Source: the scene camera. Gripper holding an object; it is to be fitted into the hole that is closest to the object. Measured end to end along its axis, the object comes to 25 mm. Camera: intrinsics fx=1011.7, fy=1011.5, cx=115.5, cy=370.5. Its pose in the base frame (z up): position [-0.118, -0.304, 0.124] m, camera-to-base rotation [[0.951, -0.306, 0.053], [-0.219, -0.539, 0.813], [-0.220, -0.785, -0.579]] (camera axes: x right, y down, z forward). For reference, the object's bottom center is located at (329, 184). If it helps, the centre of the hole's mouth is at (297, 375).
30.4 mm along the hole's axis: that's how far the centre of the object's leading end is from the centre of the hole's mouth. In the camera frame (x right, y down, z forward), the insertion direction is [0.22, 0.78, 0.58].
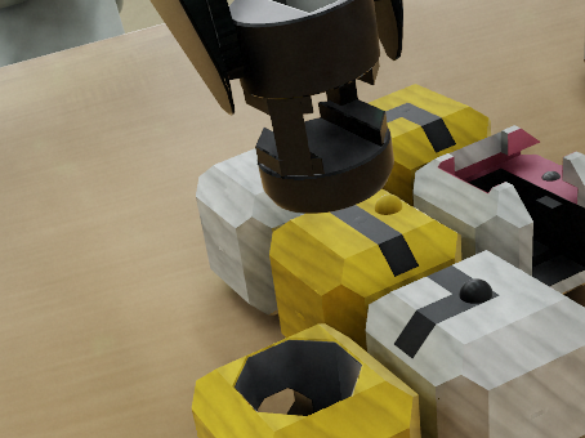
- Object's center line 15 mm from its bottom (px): (310, 77)
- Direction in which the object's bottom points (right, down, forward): [0.27, 0.78, 0.57]
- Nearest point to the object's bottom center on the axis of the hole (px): (270, 195)

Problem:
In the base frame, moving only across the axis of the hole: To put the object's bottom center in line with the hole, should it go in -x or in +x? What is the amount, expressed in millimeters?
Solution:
7.4 mm -x

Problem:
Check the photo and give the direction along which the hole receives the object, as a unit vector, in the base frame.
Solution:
[0.00, 0.00, -1.00]

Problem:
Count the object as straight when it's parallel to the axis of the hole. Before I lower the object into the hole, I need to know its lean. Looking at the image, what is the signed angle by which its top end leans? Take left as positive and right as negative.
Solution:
3°
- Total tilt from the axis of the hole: 3°
